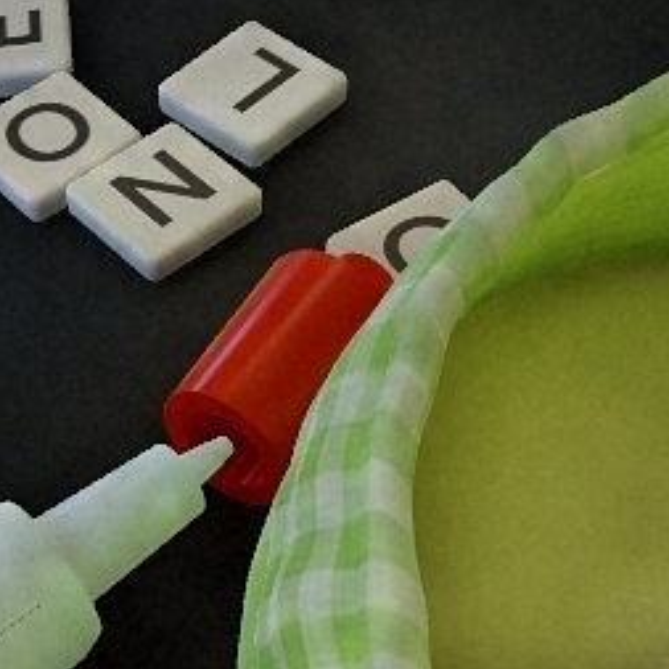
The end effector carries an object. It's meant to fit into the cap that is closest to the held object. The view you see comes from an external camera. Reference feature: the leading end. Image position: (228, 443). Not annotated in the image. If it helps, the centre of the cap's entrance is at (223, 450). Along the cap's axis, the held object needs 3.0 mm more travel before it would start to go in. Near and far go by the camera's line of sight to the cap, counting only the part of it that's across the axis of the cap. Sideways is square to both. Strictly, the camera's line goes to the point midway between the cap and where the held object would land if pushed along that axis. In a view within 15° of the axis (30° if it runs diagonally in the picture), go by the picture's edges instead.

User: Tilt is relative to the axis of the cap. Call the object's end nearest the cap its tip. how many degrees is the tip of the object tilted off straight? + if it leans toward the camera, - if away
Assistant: +10°

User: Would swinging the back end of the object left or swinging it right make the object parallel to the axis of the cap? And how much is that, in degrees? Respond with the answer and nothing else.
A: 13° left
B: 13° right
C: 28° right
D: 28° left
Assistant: B

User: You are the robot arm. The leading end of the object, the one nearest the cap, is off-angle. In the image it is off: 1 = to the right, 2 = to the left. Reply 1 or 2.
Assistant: 1

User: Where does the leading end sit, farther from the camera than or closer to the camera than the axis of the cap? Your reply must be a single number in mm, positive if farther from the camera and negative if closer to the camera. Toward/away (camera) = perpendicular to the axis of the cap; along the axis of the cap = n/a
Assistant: -7
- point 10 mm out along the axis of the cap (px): (168, 514)
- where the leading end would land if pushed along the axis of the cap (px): (245, 423)
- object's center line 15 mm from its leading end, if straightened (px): (140, 545)
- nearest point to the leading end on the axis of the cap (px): (207, 469)
